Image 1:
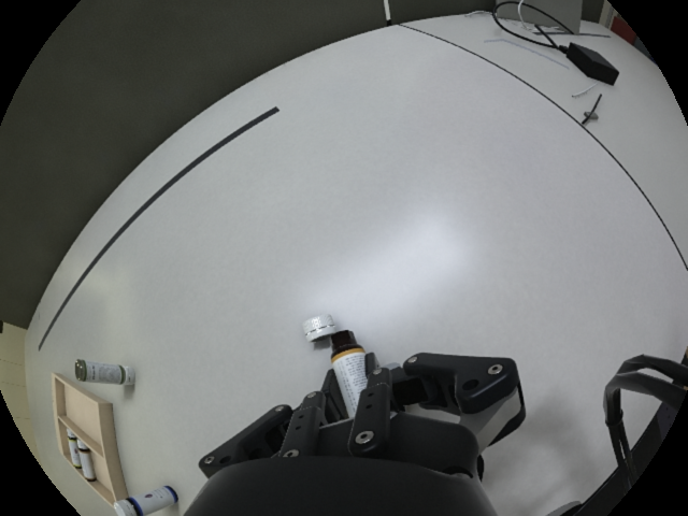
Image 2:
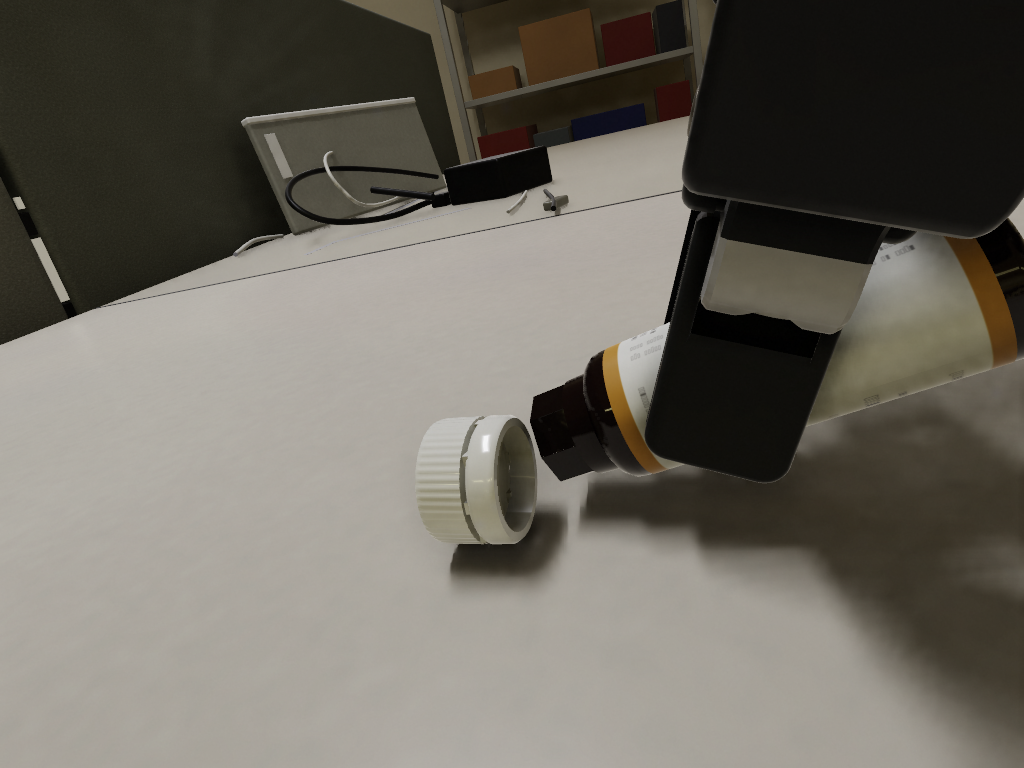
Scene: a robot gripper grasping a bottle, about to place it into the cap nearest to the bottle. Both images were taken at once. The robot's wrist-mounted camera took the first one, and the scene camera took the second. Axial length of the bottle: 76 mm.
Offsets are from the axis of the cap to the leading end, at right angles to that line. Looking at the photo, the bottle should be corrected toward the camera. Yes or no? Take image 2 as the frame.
Yes
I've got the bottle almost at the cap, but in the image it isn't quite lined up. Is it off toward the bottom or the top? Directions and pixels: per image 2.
top
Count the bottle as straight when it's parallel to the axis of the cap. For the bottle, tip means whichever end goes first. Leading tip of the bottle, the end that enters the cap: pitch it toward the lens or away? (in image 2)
Toward the lens
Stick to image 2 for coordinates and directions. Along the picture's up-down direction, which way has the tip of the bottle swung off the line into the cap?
Downward
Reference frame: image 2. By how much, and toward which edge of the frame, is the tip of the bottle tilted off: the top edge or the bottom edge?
15° toward the bottom edge
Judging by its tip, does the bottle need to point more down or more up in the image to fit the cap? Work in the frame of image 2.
up
